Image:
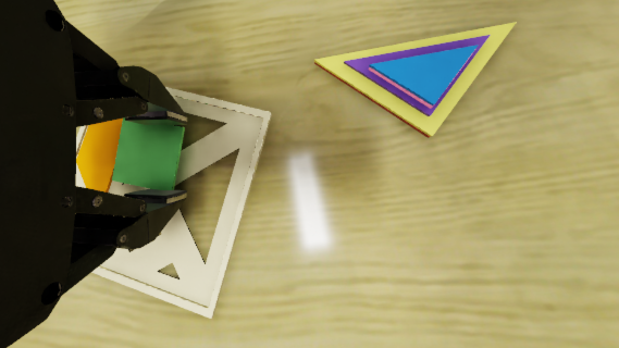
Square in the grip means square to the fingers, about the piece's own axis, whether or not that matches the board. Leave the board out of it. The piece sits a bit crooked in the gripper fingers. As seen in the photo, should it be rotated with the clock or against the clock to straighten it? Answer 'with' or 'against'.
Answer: against
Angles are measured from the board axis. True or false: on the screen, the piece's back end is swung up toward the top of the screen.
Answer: False
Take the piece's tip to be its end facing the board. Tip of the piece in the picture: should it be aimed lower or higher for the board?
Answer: lower
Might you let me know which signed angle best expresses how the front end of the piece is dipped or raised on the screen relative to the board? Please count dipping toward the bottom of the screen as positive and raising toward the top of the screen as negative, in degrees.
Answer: -5.9°
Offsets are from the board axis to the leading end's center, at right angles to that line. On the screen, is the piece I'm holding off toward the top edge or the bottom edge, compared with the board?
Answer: top
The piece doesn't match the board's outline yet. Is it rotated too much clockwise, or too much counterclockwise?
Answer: It's rotated too much counterclockwise.
